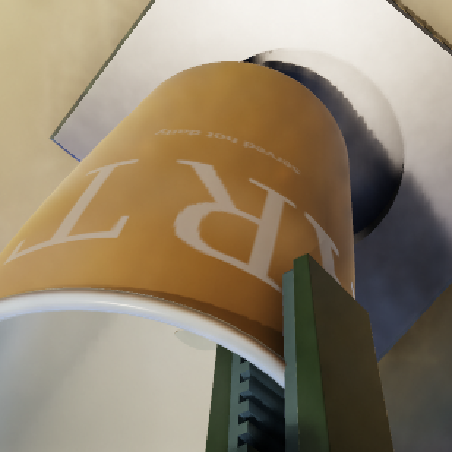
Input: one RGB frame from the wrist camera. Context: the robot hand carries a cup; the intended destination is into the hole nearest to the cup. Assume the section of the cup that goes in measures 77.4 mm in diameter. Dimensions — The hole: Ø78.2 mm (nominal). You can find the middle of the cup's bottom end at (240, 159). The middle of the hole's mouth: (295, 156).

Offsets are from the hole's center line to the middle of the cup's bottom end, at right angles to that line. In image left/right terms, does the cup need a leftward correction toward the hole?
No
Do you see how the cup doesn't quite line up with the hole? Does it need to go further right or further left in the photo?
It needs to go further right.
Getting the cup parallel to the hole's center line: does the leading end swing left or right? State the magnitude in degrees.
Right, 0.5°
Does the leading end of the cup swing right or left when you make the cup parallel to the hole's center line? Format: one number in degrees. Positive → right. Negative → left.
0.5
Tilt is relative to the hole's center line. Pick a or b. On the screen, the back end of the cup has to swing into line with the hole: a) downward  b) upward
b
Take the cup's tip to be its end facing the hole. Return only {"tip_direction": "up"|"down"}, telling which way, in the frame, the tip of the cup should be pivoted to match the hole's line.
{"tip_direction": "down"}
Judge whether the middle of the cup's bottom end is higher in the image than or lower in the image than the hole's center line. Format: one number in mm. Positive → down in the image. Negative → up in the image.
-1
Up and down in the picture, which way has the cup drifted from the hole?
Up
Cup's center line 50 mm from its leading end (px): (208, 243)
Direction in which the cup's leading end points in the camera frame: [0.05, -0.46, 0.89]
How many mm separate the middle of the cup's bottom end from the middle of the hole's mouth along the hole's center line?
Hard to tell from nearly end-on: about 0 to 24 mm. A look from the side would settle it.
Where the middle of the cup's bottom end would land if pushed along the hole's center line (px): (246, 153)
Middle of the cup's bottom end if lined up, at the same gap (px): (291, 163)
